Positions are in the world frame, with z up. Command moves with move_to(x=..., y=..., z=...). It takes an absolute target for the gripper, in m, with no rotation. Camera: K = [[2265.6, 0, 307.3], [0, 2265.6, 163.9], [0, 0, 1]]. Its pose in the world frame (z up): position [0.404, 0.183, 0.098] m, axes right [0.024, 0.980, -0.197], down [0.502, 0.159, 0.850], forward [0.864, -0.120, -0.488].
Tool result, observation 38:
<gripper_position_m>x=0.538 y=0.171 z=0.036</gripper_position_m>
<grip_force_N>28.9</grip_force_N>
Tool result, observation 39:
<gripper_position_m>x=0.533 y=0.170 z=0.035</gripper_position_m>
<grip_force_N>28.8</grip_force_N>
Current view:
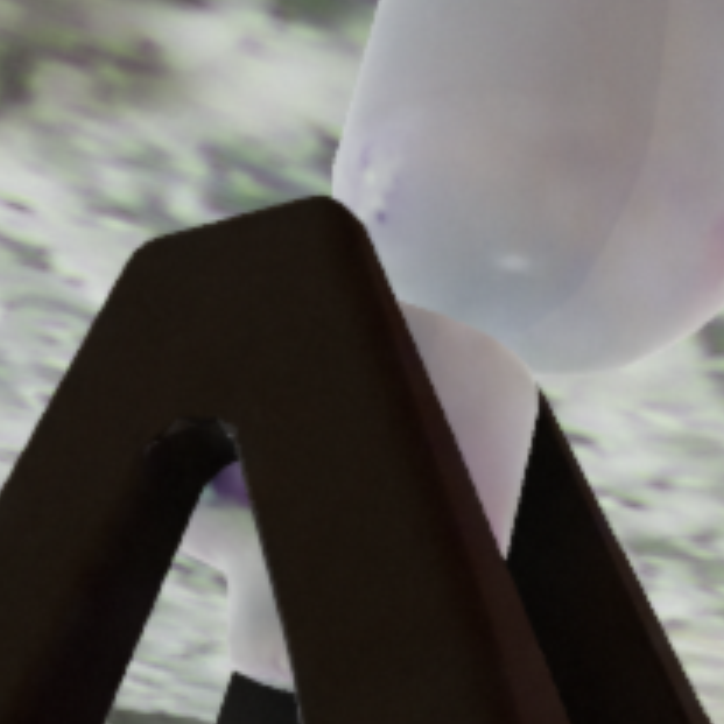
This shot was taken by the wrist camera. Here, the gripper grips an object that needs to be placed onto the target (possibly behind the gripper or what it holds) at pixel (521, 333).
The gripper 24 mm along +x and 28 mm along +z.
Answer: move_to(x=0.557, y=0.170, z=0.063)

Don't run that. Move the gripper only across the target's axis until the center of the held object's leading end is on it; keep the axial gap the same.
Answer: move_to(x=0.543, y=0.179, z=0.035)
